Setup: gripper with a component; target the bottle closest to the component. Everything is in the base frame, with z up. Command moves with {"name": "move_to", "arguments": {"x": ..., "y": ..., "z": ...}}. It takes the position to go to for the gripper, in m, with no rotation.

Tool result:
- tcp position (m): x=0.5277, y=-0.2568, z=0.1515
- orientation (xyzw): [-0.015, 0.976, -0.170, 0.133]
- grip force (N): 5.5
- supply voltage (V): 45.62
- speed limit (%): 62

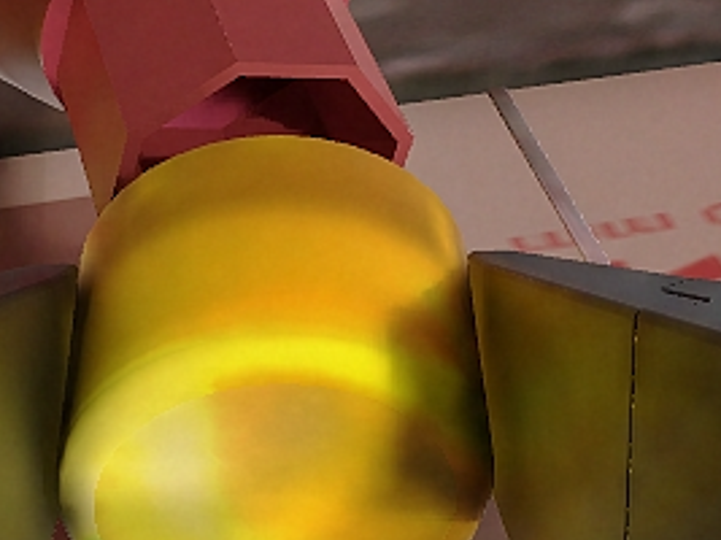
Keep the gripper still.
{"name": "move_to", "arguments": {"x": 0.5277, "y": -0.2568, "z": 0.1515}}

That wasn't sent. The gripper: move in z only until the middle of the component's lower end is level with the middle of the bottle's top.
{"name": "move_to", "arguments": {"x": 0.5277, "y": -0.2568, "z": 0.1463}}
